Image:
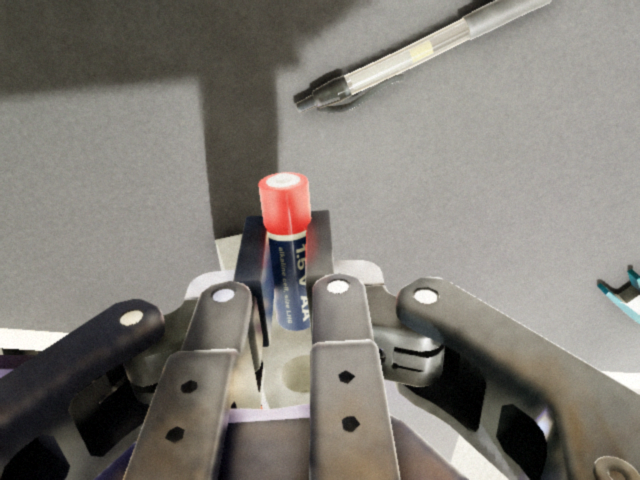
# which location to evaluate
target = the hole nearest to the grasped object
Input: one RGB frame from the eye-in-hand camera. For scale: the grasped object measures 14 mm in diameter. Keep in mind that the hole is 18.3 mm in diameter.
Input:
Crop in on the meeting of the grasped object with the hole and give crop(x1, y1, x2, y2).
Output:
crop(130, 140, 420, 430)
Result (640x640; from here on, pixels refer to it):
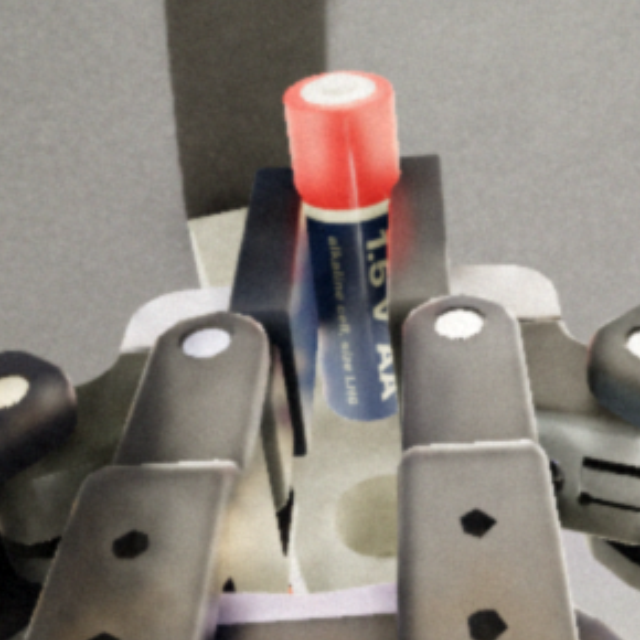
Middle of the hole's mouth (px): (386, 514)
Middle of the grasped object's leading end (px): (370, 394)
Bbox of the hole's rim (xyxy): [332, 474, 440, 557]
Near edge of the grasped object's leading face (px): (373, 424)
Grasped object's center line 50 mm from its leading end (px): (337, 86)
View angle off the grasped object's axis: 51°
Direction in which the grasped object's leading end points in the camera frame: [0.06, 0.87, 0.49]
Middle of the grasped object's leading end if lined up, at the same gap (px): (373, 385)
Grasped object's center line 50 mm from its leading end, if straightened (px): (338, 89)

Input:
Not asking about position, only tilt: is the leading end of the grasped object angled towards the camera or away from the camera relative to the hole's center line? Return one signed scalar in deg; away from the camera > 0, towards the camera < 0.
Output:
-1

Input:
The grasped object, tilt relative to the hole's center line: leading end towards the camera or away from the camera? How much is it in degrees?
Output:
Towards, 1°

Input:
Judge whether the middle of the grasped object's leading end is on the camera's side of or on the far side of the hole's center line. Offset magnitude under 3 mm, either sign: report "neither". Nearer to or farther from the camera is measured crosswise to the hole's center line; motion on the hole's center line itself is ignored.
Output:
neither

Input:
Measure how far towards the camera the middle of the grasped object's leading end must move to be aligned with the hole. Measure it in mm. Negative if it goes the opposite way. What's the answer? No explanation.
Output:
-2.0
